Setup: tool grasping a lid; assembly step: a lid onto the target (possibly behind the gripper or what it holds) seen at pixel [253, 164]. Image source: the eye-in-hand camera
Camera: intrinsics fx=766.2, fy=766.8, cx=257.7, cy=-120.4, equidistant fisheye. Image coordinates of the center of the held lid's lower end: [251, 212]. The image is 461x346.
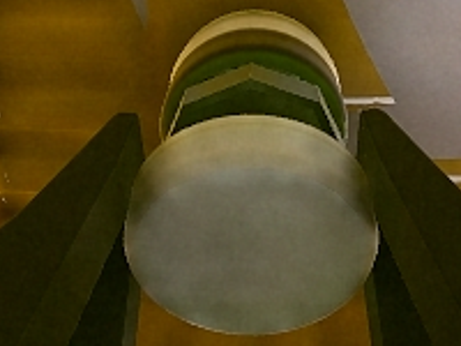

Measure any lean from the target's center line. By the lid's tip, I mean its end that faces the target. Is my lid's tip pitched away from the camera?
No.
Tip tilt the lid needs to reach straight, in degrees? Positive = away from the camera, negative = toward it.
+9°
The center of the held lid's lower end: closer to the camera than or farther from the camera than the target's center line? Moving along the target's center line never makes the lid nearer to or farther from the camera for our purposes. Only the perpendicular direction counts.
Farther
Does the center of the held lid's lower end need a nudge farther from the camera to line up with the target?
No
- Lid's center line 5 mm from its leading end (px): [251, 236]
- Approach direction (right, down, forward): [0.00, -0.12, 0.99]
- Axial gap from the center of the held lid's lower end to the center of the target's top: 9.7 mm
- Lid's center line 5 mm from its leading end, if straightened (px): [251, 232]
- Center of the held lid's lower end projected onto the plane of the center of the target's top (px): [251, 178]
